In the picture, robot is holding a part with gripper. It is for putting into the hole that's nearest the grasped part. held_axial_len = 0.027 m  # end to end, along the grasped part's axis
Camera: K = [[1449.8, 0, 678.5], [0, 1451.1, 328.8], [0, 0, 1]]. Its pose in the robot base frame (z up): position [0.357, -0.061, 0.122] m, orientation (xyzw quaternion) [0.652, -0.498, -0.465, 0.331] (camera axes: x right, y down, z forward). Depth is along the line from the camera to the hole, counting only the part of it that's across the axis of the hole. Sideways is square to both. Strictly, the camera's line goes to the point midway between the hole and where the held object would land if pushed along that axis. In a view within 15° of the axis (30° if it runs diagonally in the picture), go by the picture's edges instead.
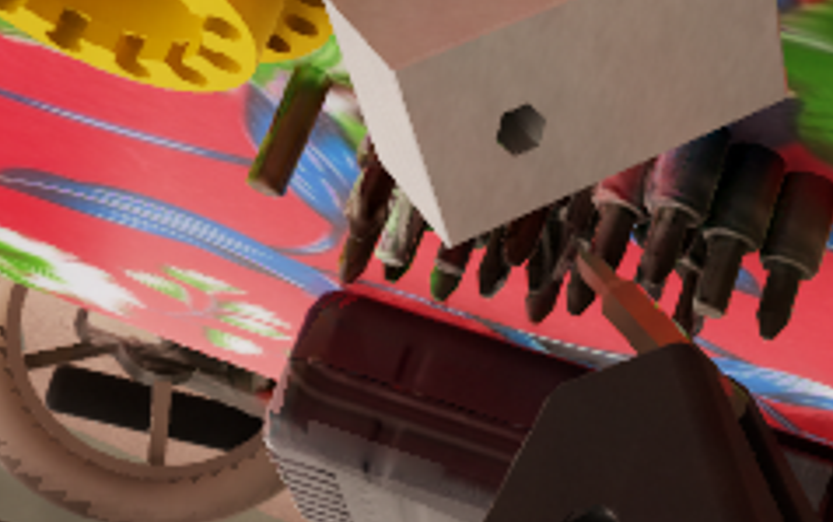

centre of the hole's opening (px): (521, 130)
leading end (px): (580, 254)
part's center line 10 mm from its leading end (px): (629, 307)
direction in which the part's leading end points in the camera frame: [-0.48, -0.50, 0.72]
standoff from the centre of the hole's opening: 18.8 mm

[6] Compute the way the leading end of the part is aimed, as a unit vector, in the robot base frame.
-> [-0.54, 0.62, -0.57]

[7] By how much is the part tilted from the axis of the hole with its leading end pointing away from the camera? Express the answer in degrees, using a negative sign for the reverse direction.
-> 0

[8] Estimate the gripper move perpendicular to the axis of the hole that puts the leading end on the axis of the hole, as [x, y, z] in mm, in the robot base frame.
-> [2.4, -1.1, -3.5]

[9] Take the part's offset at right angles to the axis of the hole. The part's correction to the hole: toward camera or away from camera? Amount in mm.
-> Toward camera, 1.5 mm.

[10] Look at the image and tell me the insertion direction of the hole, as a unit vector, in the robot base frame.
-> [-0.53, 0.63, -0.57]
